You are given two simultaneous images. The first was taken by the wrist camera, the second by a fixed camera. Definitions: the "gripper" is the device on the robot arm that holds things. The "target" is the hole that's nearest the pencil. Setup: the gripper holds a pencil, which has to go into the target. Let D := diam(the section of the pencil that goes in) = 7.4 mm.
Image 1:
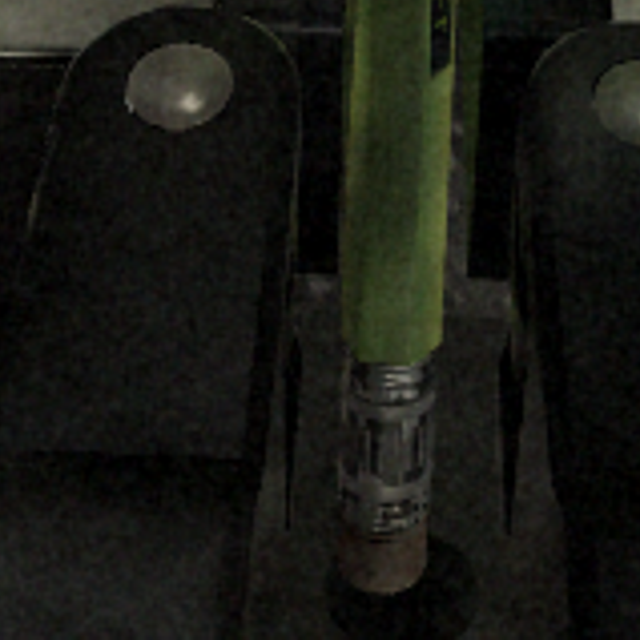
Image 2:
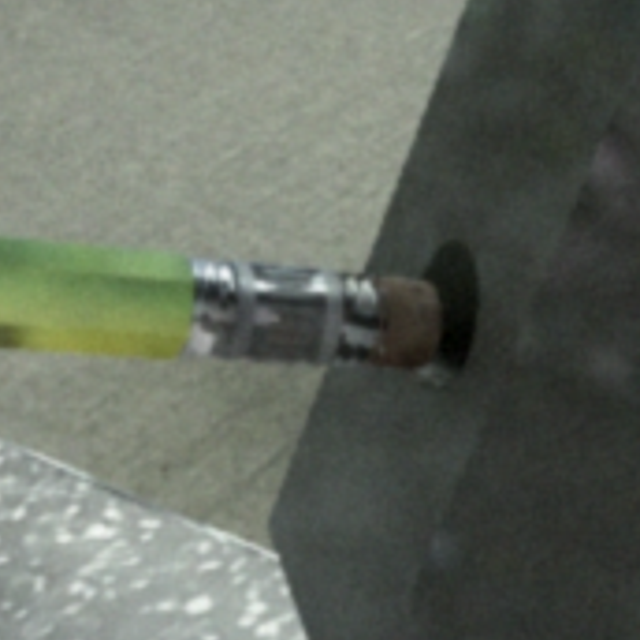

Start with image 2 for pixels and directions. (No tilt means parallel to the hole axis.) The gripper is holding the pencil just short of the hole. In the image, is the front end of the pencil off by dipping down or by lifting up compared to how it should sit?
up
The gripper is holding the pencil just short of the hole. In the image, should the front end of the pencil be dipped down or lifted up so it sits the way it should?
down
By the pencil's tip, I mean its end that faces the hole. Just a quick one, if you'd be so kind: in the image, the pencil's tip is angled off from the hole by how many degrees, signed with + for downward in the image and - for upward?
-4°
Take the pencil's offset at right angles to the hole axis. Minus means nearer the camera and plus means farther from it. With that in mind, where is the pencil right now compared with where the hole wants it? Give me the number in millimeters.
-1.5 mm
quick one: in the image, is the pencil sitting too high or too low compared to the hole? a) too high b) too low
b
